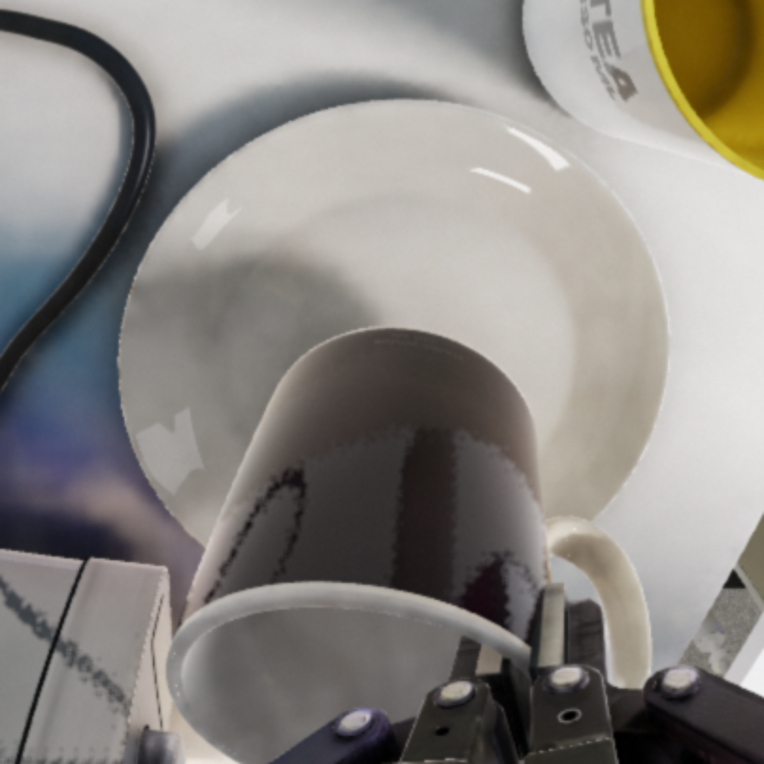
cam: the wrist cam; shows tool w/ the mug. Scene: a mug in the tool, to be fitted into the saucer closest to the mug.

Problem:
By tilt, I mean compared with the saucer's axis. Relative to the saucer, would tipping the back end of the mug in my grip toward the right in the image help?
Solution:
Yes

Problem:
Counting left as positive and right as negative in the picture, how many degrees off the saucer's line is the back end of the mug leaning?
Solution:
12°

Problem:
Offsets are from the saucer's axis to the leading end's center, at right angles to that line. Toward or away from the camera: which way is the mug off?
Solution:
Away from the camera

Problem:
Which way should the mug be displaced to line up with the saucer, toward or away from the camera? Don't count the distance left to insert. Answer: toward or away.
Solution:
toward

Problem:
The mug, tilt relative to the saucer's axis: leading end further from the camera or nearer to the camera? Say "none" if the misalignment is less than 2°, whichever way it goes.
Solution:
Nearer

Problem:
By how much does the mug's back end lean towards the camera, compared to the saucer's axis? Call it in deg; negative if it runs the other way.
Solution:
-6

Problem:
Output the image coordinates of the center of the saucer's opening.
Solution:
(401, 396)

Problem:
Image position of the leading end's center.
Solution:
(401, 442)

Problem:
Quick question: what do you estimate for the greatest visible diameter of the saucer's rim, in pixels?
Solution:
541 px

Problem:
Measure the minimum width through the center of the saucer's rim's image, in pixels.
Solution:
491 px

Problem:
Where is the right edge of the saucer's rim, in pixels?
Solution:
(664, 356)

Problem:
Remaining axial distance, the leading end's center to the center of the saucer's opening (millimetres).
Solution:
11.9 mm

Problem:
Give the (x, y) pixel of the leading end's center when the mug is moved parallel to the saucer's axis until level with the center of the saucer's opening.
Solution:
(398, 425)

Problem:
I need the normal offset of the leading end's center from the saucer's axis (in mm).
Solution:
10.6 mm
